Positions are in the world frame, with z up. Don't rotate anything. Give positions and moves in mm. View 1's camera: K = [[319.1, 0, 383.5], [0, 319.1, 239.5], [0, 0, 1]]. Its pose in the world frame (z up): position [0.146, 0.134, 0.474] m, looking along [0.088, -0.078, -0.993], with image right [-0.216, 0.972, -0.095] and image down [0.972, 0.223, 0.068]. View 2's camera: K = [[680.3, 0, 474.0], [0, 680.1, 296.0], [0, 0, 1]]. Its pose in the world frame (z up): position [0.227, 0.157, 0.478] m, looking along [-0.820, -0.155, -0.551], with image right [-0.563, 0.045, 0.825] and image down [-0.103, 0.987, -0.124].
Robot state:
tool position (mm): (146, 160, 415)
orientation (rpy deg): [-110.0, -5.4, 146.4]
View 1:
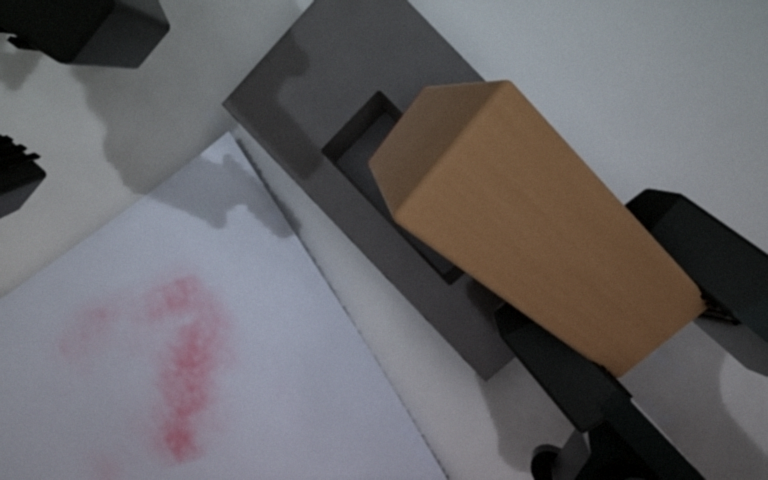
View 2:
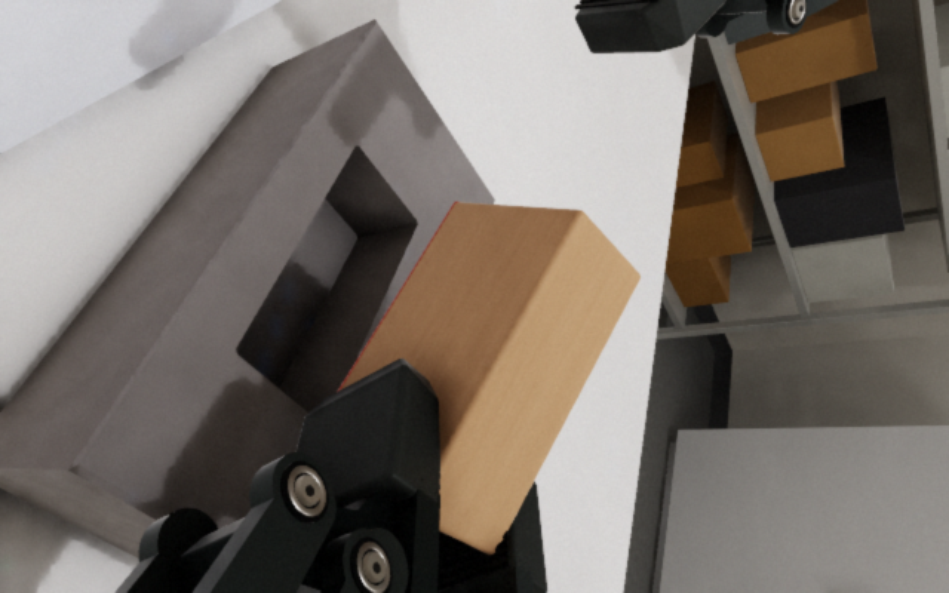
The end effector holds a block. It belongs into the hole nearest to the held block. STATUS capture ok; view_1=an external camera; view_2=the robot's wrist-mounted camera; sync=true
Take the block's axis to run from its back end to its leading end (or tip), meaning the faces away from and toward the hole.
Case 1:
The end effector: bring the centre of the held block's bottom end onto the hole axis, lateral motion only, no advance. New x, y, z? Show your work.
Now at (146, 160, 415)
Move by (0, -13, 0)
x: 146 + 0 = 146
y: 160 - 13 = 147
z: 415 + 0 = 415
Final answer: (146, 147, 415)
